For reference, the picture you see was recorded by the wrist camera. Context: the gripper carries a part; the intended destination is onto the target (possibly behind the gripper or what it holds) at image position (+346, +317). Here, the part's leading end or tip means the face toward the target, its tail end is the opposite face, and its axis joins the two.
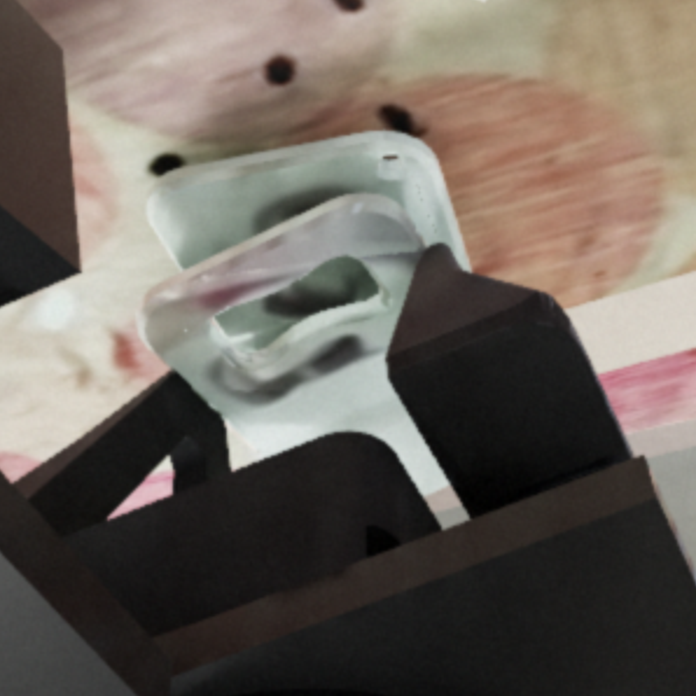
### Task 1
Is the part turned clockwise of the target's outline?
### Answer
No.
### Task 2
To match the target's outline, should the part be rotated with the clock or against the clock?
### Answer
with
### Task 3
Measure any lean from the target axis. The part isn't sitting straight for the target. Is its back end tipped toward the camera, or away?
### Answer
Toward
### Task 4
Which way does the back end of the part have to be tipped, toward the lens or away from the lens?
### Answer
Away from the lens
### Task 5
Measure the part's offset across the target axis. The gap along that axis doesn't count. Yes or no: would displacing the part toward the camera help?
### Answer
Yes
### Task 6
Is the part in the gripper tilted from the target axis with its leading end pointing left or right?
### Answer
left
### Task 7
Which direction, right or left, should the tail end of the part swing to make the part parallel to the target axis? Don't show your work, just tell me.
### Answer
left
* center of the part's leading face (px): [357, 371]
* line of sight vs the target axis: 55.1 degrees
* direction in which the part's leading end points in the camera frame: [-0.26, -0.74, 0.62]
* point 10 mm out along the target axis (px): [347, 362]
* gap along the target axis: 8 mm
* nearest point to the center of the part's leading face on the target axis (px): [347, 354]
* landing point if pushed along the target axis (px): [355, 334]
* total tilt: 11.9 degrees
